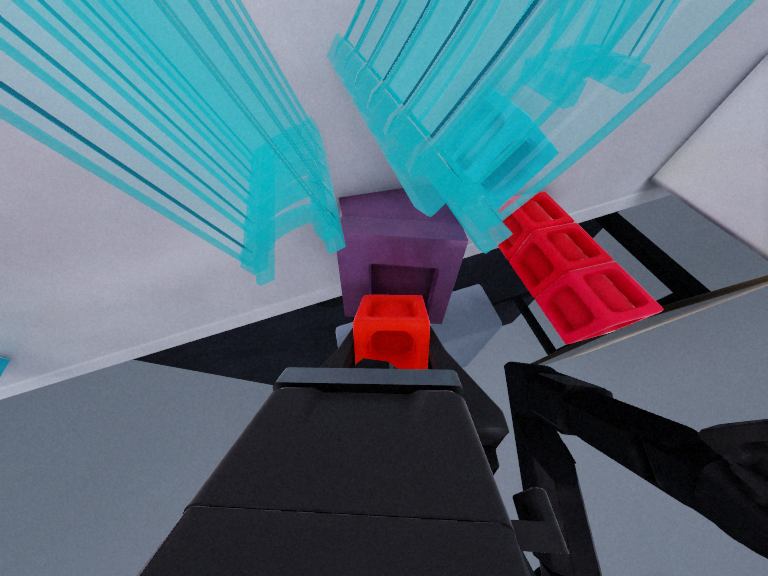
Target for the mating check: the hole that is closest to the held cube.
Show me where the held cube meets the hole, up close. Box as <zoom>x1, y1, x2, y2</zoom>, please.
<zoom>290, 230, 470, 410</zoom>
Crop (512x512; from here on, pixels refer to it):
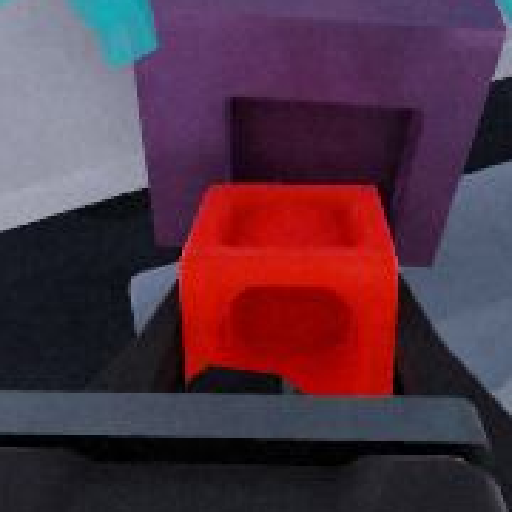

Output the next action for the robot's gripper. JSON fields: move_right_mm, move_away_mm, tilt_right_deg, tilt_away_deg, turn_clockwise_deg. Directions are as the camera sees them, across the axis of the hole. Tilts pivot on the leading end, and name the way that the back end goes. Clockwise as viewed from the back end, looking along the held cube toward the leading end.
{"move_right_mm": 5.3, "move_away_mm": -19.3, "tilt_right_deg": -1, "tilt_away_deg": 23, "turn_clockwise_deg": 4}

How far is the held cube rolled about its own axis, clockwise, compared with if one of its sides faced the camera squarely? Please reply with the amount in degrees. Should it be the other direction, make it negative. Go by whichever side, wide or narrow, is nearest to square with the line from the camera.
-2.6
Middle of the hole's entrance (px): x=315, y=176
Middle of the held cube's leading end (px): x=292, y=257
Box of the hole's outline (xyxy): [223, 94, 426, 245]
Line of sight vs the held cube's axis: 27.4°
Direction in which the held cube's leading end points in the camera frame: [0.06, -0.33, 0.94]
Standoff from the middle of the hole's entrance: 12.2 mm
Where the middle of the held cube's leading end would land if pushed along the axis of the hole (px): x=294, y=225
